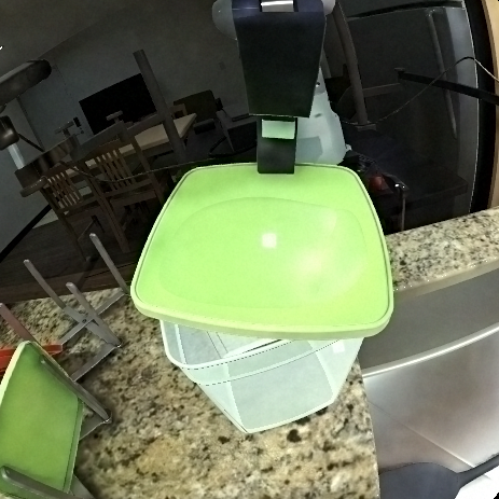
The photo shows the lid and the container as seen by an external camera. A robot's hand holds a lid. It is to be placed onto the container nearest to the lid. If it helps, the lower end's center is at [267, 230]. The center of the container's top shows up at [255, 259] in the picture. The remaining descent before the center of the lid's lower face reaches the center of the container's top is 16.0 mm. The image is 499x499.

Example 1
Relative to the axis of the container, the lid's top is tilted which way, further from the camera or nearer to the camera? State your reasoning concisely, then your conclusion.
If it were straight, the lid would be seen about 57° from end-on
It's seen about 47° from end-on
Its top leans 57 - 47 = 10° nearer to the camera, so its lower end points further from the camera
=> Nearer

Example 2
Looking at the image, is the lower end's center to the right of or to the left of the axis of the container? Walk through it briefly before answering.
Lower end at [267, 230], container at [255, 259]
Gap along the axis ≈ 16.0 mm
Pushed straight on, it lands at [272, 257]
Its miss has a component of 17.4 px to the right
Scale that way ≈ 1.96 px/mm
Offset = 17.4 / 1.96 = 8.9 mm
=> Right

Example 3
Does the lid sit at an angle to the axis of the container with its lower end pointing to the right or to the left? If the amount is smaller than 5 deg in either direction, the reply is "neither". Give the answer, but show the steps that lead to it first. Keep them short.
Lower end at [267, 230]
10 mm back along its center line: [266, 214]
If it were straight, that would be at [263, 212]
The difference has a component of 3.0 px to the right
At about 2.19 px/mm, that's 3.0 / 2.19 = 1.4 mm
Its top leans asin(1.4 / 10) = 8° that way, so its lower end points to the left
=> Left

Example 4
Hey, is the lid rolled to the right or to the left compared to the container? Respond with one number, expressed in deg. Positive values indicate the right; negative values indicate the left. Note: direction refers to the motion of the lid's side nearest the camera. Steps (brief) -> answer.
Across its lower end, its midline runs from [158, 227] to [379, 236]
Matched to the container, that would run from [152, 262] to [360, 203]
So it's rolled about 25° to the left
=> -25

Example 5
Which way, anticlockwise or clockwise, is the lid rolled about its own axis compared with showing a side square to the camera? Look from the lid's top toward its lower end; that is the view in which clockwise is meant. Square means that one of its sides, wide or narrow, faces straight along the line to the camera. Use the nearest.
Clockwise

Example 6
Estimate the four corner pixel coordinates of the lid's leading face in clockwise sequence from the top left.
[185, 172], [357, 172], [400, 345], [116, 317]

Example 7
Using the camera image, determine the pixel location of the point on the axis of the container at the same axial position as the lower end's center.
[248, 233]
